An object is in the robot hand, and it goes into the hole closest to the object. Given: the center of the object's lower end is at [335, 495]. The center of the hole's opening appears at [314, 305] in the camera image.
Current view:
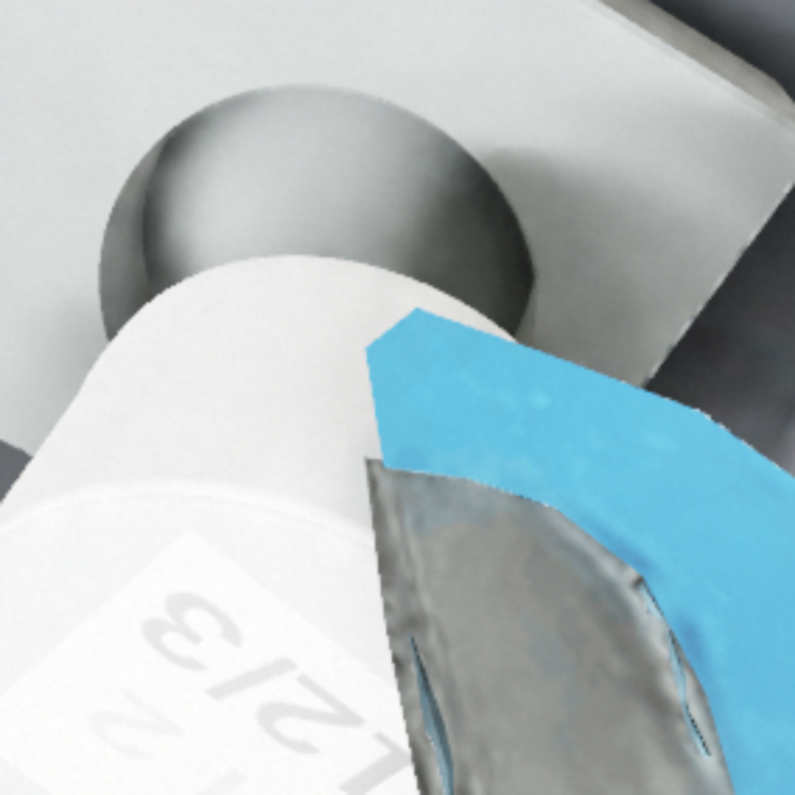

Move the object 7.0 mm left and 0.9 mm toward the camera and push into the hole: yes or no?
No. Tilt the object's rear end 4 degrees right and 8 degrees toward the camera, pivoting on its leading end. Then make that move, and guide it straight in.
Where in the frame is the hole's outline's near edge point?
[382, 97]
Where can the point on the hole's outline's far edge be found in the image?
[255, 488]
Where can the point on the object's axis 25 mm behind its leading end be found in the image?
[239, 732]
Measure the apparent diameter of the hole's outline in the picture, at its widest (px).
443 px
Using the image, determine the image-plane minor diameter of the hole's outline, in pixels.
406 px
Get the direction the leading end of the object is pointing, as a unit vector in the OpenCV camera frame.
[0.19, -0.50, 0.85]
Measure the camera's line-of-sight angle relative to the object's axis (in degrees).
38 degrees
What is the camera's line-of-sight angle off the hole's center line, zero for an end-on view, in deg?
23 degrees
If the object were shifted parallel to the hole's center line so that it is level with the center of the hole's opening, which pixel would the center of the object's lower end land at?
[379, 336]
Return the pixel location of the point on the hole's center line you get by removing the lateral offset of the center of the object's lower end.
[252, 457]
